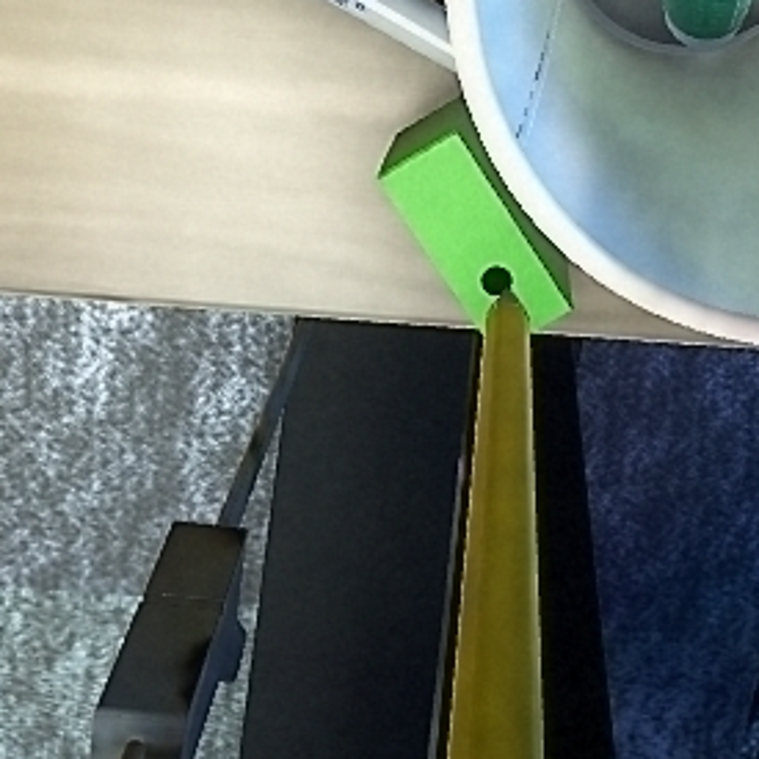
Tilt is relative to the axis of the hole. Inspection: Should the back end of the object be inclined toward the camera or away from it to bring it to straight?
The back end should be inclined 5° away from the camera.

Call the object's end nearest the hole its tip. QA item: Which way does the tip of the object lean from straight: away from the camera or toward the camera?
The tip leans 5° away from the camera.

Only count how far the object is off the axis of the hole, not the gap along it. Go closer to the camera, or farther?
Farther.

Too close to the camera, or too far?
Too close.

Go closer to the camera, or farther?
Farther.

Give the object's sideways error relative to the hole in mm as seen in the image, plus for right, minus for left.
+2 mm
